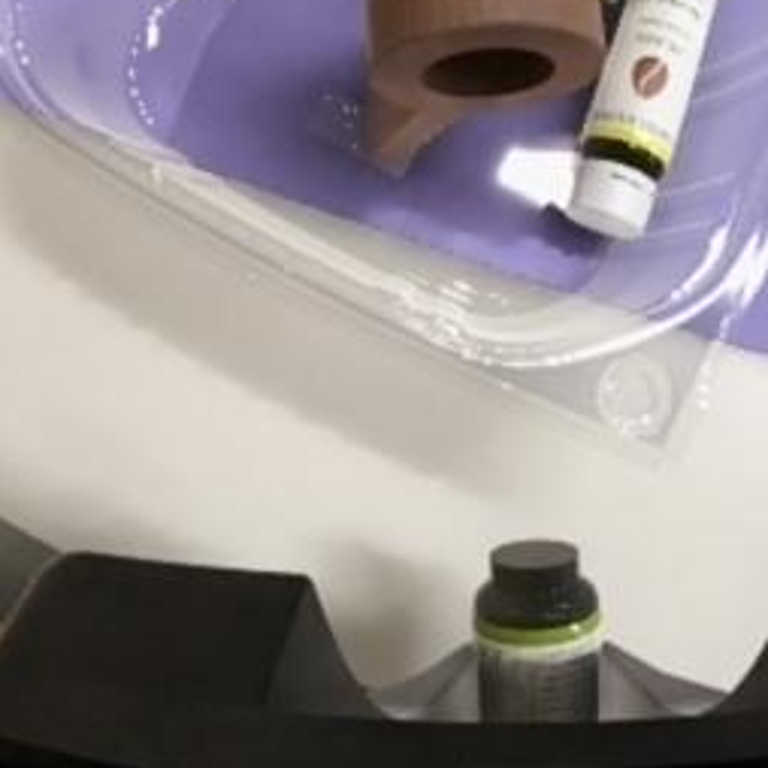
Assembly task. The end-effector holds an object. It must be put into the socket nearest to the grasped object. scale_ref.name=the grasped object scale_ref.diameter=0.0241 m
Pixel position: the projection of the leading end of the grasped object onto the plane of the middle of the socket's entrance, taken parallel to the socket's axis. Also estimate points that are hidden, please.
[490, 73]

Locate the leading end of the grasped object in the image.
[534, 552]

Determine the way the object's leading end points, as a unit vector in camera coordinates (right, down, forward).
[-0.03, -1.00, 0.05]

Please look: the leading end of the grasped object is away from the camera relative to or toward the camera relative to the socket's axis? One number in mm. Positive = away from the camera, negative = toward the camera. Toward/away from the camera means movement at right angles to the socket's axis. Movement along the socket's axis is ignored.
-0.3

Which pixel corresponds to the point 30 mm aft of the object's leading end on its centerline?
[539, 694]

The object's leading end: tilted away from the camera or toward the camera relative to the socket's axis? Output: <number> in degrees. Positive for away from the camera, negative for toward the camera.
-6

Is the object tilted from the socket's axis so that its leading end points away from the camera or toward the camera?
toward

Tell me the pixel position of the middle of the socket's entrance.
[488, 74]

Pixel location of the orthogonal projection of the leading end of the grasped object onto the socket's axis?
[532, 552]

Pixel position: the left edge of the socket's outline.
[420, 80]

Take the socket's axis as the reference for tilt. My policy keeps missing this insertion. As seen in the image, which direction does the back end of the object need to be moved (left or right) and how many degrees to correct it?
Right, 3 degrees

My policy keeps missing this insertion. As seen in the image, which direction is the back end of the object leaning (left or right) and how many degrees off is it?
Left, 3 degrees
